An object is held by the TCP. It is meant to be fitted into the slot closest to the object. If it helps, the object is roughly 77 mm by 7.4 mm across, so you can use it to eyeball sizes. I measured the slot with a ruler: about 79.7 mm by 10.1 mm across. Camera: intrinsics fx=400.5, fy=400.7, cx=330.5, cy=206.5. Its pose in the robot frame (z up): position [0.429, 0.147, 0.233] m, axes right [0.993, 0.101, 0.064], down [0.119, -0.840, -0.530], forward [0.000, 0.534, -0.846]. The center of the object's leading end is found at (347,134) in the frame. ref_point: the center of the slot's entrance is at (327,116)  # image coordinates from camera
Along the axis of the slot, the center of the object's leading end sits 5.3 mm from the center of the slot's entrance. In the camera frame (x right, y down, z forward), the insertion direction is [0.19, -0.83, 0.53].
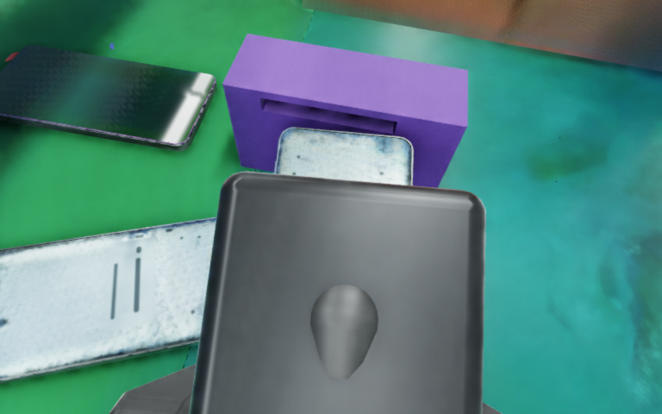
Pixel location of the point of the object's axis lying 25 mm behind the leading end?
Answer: (343,173)

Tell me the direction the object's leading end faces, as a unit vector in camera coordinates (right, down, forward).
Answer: [0.09, -0.94, 0.33]

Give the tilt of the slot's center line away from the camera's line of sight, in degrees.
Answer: 46°

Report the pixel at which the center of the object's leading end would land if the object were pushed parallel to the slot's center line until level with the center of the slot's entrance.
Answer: (348,127)

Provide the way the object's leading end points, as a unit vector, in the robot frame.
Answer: [-0.02, 0.97, 0.23]

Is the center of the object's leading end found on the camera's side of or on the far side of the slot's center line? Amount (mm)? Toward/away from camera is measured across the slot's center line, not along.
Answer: far side, 5.2 mm

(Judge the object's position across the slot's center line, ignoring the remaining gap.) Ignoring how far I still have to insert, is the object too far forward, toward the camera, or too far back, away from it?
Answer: It's too far back.

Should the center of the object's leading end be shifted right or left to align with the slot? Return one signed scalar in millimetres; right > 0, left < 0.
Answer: -13.5

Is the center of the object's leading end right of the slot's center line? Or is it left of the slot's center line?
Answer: right

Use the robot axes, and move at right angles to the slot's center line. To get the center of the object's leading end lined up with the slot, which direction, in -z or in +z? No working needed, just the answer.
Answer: +z

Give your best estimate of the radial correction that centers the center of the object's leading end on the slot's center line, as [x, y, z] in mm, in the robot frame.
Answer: [-12.9, 1.1, 6.4]

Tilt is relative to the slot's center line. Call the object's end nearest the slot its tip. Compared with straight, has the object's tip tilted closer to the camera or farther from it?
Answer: Closer to the camera.

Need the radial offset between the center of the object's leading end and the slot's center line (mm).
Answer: 14.4 mm
